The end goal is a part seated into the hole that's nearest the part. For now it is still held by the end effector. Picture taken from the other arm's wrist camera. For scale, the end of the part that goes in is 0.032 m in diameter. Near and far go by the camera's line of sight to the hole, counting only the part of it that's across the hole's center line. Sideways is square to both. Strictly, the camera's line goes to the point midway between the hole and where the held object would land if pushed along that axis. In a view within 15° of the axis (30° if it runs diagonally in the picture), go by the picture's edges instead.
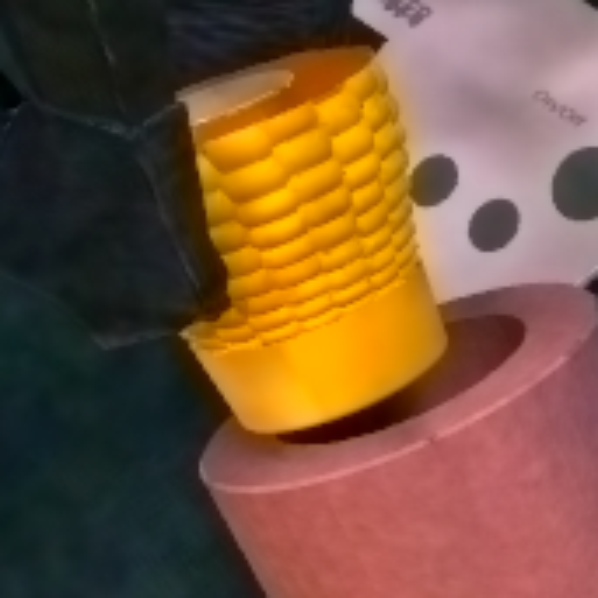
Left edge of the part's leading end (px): [242, 426]
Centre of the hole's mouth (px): [403, 377]
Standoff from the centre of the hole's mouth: 3.1 mm

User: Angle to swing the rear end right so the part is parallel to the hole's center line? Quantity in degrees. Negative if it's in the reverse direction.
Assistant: -1
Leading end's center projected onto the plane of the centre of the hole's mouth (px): [358, 402]
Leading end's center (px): [347, 382]
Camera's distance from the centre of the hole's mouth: 30.2 cm
